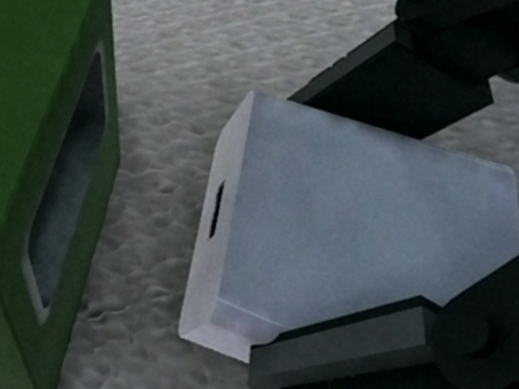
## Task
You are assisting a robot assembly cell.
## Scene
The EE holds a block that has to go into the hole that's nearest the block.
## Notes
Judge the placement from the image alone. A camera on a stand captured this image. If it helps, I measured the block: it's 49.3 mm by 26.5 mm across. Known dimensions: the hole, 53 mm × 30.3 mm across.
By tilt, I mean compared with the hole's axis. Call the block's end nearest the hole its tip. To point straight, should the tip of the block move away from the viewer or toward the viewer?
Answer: away
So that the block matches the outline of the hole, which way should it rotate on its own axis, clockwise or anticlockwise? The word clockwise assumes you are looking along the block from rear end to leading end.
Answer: clockwise
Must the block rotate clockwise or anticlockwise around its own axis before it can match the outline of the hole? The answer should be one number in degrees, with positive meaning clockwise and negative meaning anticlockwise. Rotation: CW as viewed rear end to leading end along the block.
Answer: 10
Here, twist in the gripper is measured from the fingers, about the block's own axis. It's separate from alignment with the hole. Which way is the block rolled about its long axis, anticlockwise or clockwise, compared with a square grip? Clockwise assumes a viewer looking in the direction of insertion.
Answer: anticlockwise
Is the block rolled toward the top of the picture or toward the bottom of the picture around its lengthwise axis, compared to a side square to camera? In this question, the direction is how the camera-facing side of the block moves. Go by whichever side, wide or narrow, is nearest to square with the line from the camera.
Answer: up
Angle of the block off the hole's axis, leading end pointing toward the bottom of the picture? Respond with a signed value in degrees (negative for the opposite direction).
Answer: -8
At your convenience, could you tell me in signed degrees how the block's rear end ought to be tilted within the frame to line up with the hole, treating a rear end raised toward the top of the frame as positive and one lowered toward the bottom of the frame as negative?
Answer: +8°
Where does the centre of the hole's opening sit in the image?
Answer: [74, 172]
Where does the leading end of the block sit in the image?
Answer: [216, 209]
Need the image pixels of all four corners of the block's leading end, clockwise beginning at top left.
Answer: [256, 82], [213, 318], [175, 339], [218, 136]
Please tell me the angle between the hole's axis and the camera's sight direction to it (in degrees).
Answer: 77 degrees
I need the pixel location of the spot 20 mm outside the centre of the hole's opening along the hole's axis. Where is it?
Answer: [166, 191]
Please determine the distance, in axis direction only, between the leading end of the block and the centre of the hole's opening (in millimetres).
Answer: 30.1 mm
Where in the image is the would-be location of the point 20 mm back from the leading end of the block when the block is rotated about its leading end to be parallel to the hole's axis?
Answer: [323, 232]
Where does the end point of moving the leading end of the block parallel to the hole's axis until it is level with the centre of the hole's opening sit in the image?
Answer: [76, 181]
